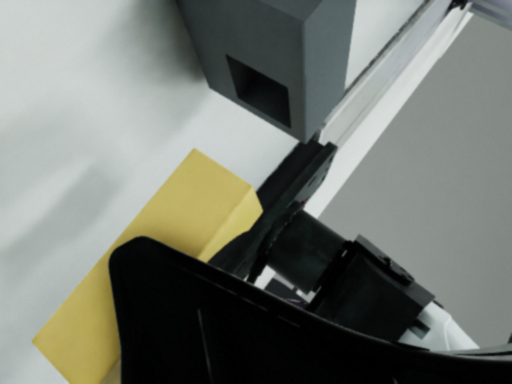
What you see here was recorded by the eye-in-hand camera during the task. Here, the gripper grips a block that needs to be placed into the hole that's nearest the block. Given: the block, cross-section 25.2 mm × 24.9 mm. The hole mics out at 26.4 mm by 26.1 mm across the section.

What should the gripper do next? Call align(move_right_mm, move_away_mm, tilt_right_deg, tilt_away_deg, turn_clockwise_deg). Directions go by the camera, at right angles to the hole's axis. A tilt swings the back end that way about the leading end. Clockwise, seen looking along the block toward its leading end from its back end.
align(-11.5, 0.0, 0, -1, 1)

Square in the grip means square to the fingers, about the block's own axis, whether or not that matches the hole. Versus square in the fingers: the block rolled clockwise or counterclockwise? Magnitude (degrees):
clockwise, 4.1 degrees
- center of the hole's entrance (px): [260, 93]
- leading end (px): [230, 180]
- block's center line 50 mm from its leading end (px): [135, 299]
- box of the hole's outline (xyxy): [225, 53, 291, 129]
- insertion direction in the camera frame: [0.60, -0.77, 0.22]
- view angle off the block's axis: 79.1 degrees
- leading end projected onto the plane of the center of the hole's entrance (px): [284, 114]
